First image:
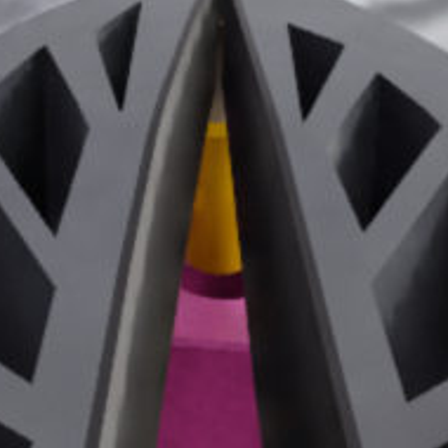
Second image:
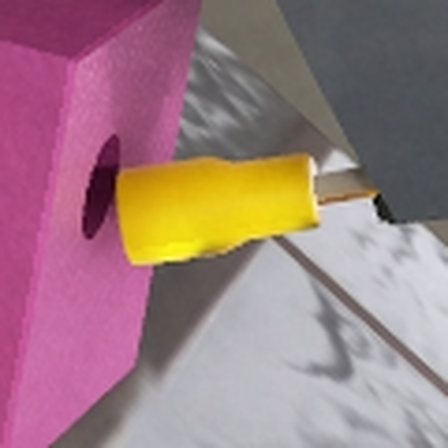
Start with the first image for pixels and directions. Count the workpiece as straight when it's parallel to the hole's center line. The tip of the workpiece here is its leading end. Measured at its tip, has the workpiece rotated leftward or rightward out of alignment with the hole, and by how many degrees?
Rightward, 7°

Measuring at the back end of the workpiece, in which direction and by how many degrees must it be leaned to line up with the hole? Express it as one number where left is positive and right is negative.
-7°

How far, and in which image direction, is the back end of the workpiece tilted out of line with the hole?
7° to the left

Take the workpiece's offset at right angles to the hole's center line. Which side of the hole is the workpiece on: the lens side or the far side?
the far side

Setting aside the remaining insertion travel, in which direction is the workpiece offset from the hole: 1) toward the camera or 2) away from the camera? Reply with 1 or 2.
2

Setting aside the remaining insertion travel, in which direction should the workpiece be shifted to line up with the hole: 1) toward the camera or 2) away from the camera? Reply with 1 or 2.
1

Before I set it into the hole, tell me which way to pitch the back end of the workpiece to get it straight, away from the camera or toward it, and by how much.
Away from the camera by 22°
